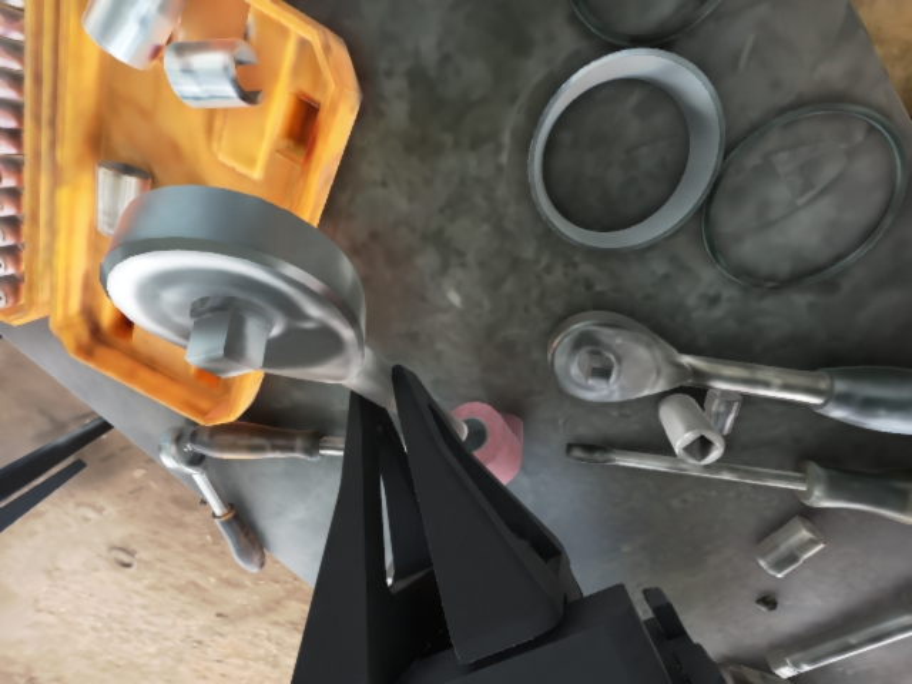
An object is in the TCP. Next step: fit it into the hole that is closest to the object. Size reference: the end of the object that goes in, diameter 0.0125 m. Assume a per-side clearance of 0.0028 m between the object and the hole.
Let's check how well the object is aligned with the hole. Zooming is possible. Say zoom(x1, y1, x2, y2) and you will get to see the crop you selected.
zoom(380, 360, 530, 510)
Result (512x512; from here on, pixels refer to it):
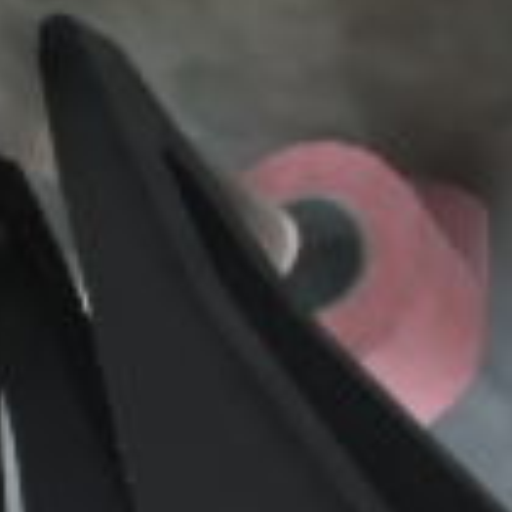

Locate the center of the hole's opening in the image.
(306, 254)

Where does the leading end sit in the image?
(260, 246)

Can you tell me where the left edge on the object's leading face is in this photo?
(219, 252)

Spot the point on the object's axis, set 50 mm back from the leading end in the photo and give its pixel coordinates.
(116, 150)

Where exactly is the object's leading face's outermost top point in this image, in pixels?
(258, 204)

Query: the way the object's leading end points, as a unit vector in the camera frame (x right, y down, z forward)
[0.33, 0.41, 0.85]

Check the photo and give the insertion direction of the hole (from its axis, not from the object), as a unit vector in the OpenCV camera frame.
[0.36, 0.51, 0.78]

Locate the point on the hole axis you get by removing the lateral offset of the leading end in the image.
(273, 222)

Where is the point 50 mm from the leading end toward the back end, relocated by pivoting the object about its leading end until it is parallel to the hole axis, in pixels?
(105, 105)

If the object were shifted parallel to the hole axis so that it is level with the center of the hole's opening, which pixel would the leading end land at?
(293, 277)

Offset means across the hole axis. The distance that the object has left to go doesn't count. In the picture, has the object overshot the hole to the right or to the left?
It has overshot to the left.

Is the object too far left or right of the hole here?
left

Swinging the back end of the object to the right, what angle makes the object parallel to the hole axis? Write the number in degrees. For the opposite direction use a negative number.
-2

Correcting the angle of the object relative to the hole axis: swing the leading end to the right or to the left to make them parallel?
Right

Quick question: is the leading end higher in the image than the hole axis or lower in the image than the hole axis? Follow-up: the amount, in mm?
Lower, 3.4 mm

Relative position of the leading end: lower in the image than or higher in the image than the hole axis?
Lower

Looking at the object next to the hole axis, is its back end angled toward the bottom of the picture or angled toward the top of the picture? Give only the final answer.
Down

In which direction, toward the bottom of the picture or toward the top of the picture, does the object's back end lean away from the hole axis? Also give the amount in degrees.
Down, 7°
